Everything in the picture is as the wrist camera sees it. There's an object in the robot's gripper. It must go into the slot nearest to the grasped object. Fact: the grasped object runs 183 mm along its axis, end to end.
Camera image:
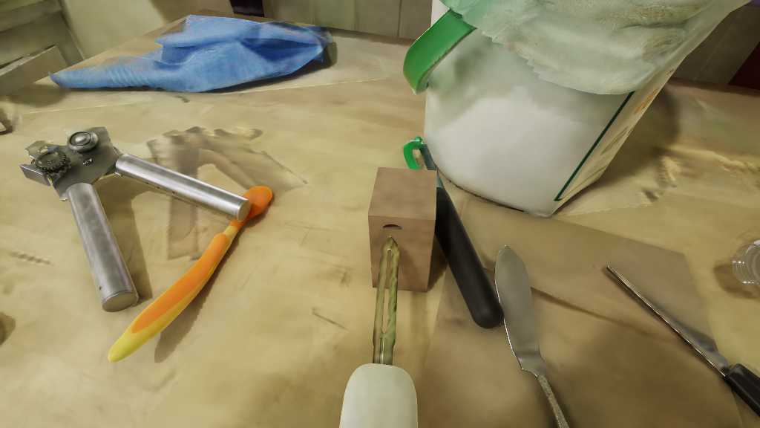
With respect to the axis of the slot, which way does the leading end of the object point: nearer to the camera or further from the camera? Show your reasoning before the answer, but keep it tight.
If it were straight, the object would be seen about 47° from end-on
It's seen about 51° from end-on
Its tail end leans 51 - 47 = 4° further from the camera, so its leading end points nearer to the camera
Answer: nearer
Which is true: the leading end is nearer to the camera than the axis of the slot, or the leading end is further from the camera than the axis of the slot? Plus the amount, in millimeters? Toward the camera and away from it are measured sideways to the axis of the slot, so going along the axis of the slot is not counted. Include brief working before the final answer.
Leading end at [390, 236], slot at [392, 226]
Gap along the axis ≈ 9.6 mm
Pushed straight in, it lands at [392, 223]
Its miss has a component of 2.9 px nearer to the camera
Scale that way ≈ 1.25 px/mm
Offset = 2.9 / 1.25 = 2.3 mm
Answer: 2.3 mm nearer
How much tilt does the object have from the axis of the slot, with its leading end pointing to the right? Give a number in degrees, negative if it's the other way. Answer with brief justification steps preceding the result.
Leading end at [390, 236]
50 mm back along its center line: [384, 323]
If it were straight, that would be at [378, 319]
The difference has a component of 6.6 px to the right
At about 2.26 px/mm, that's 6.6 / 2.26 = 2.9 mm
Its tail end leans asin(2.9 / 50) = 3° that way, so its leading end points to the left
Answer: -3
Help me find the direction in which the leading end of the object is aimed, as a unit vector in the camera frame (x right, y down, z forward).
[0.08, -0.74, 0.67]
